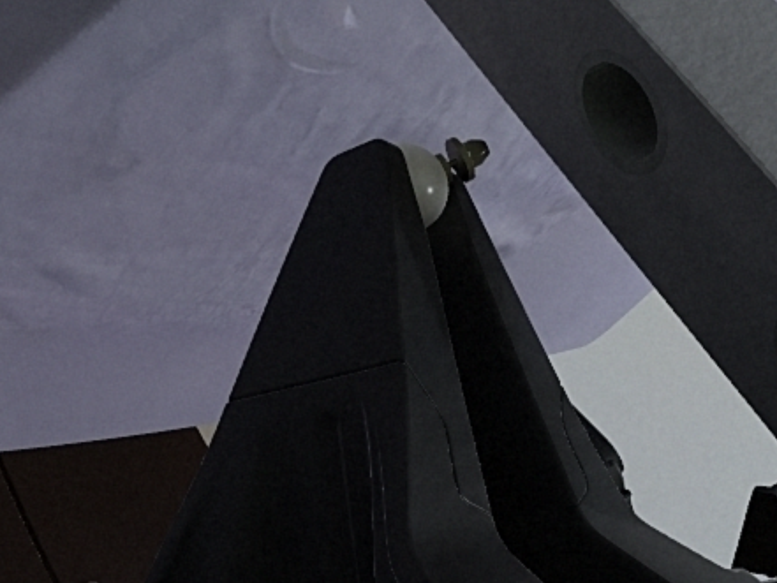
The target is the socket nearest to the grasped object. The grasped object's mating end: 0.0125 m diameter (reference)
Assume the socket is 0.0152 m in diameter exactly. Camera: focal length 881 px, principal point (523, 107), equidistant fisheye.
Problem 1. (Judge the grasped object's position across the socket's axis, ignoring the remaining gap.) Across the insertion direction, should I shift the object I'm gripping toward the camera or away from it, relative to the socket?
I should shift it toward the camera.
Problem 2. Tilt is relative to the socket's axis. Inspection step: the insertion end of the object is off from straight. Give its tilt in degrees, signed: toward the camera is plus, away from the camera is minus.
8°
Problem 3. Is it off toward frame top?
Yes
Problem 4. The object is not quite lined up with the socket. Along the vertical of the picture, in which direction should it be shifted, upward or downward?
Downward
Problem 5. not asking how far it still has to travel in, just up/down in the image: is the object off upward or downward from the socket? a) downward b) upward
b
